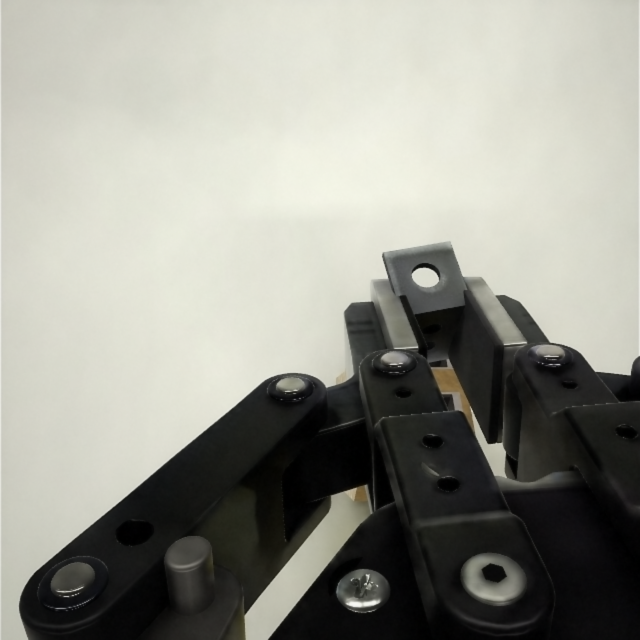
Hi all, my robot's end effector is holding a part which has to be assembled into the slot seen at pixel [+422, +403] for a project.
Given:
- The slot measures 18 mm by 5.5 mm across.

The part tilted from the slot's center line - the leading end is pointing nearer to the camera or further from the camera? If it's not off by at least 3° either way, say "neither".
Further
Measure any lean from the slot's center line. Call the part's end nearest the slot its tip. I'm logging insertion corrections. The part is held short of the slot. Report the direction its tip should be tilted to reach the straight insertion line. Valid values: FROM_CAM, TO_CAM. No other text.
TO_CAM
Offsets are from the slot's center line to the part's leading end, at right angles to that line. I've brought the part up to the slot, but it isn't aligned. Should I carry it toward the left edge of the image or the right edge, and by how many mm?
The right edge, 4.0 mm
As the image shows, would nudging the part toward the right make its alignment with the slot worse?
No
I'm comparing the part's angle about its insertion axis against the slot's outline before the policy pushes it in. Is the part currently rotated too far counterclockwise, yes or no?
Yes.
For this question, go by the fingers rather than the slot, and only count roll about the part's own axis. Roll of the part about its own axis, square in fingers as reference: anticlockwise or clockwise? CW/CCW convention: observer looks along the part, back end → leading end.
Anticlockwise
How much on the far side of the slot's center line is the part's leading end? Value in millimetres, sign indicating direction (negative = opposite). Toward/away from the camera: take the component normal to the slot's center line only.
-6.0
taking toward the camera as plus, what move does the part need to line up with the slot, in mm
-6.0 mm
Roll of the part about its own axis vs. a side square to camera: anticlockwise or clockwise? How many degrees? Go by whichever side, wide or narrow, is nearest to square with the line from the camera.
30° anticlockwise
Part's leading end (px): (419, 358)
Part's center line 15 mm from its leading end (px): (428, 329)
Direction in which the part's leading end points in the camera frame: [-0.01, 0.48, 0.88]
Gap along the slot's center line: 29.7 mm
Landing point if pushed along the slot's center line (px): (402, 416)
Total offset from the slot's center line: 7.2 mm
